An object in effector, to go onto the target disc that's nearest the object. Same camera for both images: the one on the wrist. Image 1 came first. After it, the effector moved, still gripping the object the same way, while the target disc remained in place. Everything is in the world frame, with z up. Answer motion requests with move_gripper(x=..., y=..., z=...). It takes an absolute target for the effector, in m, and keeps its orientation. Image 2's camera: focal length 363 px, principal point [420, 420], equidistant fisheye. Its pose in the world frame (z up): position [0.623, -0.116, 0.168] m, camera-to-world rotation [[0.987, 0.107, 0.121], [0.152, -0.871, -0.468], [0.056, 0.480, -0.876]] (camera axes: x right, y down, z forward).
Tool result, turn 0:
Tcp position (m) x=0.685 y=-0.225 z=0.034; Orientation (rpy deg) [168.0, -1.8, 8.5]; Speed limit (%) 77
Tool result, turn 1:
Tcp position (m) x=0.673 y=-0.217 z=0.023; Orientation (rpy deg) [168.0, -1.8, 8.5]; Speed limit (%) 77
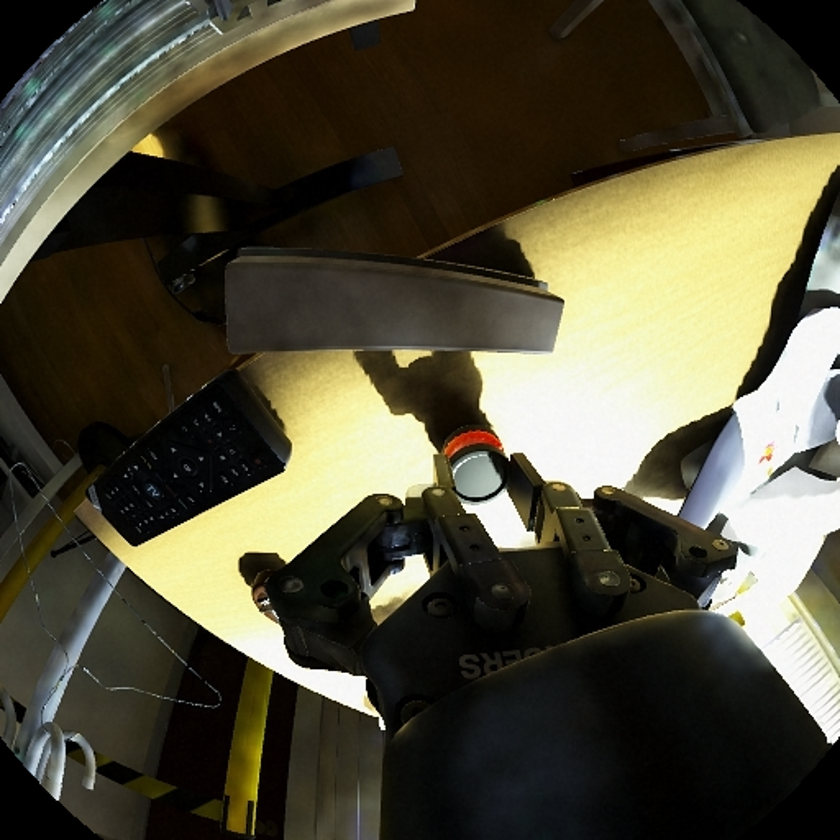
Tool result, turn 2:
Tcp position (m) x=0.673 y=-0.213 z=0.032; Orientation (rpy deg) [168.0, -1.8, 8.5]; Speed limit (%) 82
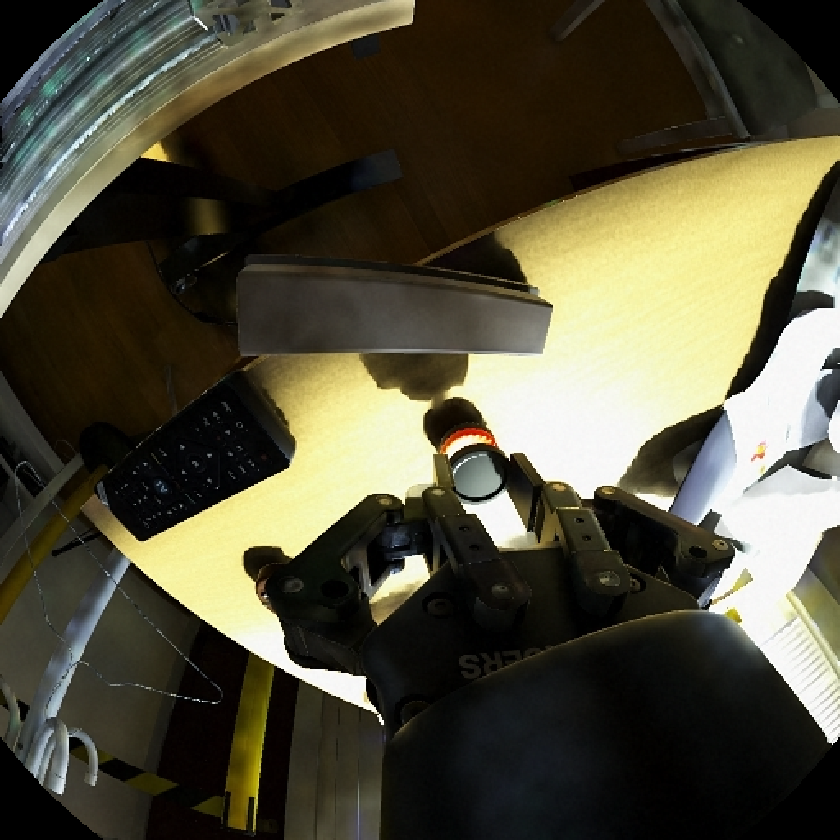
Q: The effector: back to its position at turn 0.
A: move_gripper(x=0.685, y=-0.225, z=0.034)
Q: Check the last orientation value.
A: [168.0, -1.8, 8.5]
